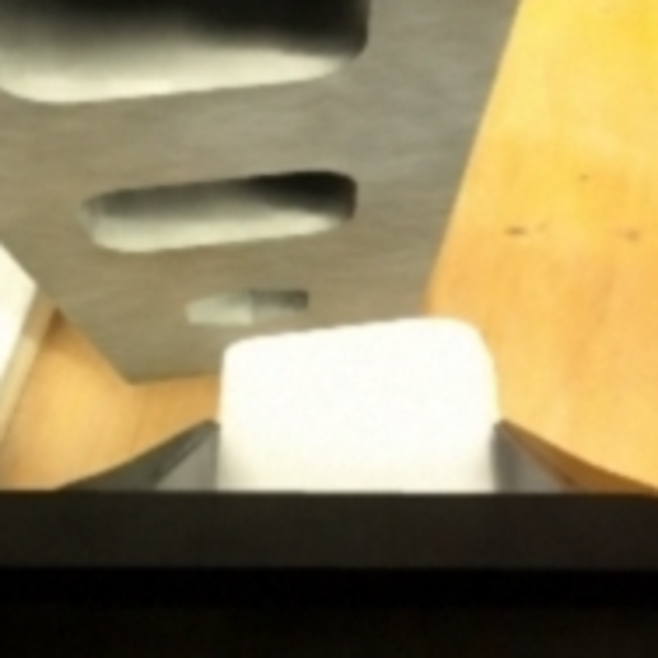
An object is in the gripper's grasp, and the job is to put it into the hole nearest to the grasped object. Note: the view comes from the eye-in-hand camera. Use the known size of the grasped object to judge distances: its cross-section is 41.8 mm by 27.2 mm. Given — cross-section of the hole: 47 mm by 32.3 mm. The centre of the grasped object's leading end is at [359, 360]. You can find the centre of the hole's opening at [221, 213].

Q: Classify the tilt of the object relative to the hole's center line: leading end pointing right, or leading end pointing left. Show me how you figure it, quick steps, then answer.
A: Leading end at [359, 360]
10 mm back along its center line: [359, 427]
If it were straight, that would be at [367, 429]
The difference has a component of 7.5 px left
At about 6.4 px/mm, that's 7.5 / 6.4 = 1.2 mm
Its rear end leans asin(1.2 / 10) = 7° that way, so its leading end points right
Answer: right
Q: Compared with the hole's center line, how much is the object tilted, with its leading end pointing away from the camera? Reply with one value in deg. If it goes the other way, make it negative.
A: +10
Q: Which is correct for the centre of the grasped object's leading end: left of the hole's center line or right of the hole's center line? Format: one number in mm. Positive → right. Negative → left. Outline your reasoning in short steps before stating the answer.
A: Leading end at [359, 360], hole at [221, 213]
Gap along the axis ≈ 25.1 mm
Pushed straight in, it lands at [341, 208]
Its miss has a component of 120.1 px right
Scale that way ≈ 5.7 px/mm
Offset = 120.1 / 5.7 = 21.1 mm
Answer: +21.1
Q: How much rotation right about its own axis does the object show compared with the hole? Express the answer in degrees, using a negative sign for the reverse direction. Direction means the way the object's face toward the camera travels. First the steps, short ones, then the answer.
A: Across its leading end, its midline runs from [239, 374] to [486, 346]
Matched to the hole, that would run from [230, 359] to [487, 361]
So it's rolled about 17° left
Answer: -17
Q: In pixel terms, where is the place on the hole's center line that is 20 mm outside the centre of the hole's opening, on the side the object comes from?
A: [226, 337]
